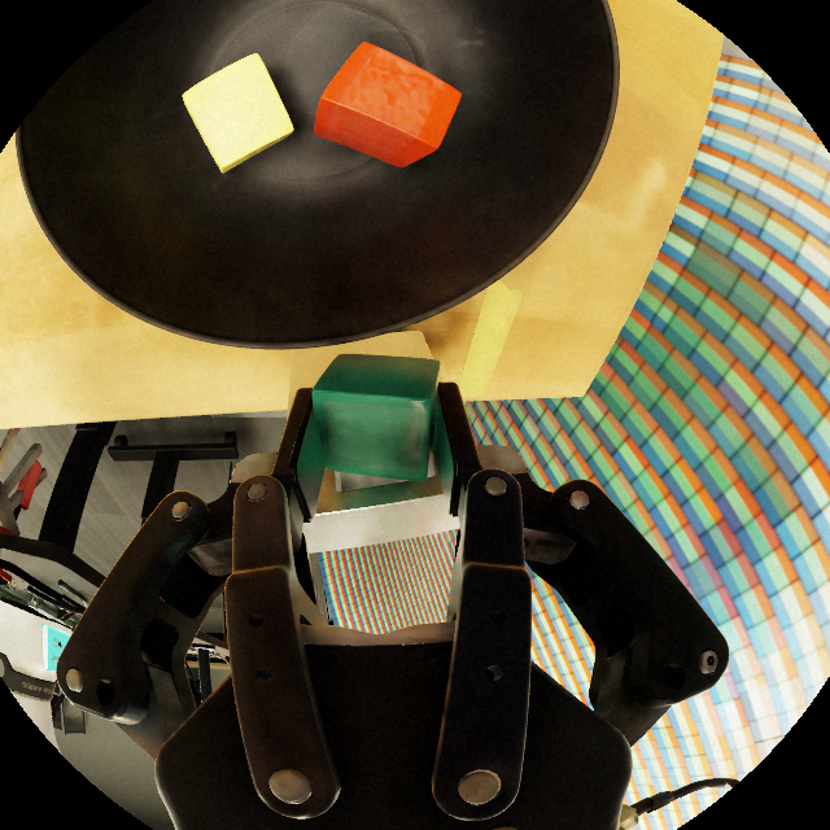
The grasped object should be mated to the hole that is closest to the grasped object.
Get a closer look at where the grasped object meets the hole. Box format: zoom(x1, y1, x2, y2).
zoom(300, 340, 490, 530)
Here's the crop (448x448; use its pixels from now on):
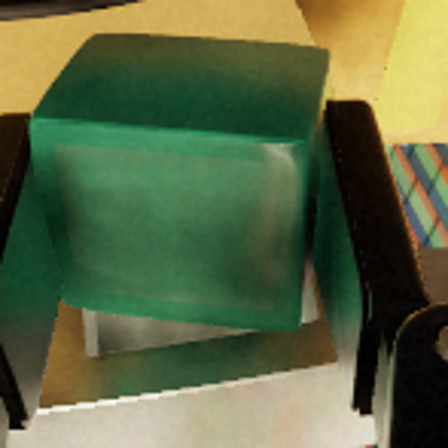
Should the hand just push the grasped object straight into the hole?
Not yet. Tilt the grasped object's rear end 10 deg toward the camera, pivoting on its leading end. Turn it 19 deg counterclockwise, as seen from its rear end. Move the grasped object 3.3 mm away from the camera. Then slide it straight in.
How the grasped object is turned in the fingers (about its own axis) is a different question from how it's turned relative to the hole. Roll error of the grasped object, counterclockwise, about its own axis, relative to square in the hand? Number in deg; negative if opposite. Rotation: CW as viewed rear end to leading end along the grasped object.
-10
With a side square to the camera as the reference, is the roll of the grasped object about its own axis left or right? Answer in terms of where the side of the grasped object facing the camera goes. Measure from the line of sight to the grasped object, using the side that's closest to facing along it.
Left
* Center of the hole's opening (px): (196, 272)
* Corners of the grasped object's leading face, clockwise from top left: (103, 212), (318, 234), (309, 342), (61, 313)
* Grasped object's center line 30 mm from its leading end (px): (193, 100)
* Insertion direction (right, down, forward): [-0.04, 0.69, 0.73]
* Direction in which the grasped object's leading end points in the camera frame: [-0.04, 0.80, 0.60]
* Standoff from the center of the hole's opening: 4.4 mm
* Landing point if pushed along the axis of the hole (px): (197, 289)
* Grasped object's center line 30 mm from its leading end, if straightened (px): (190, 125)
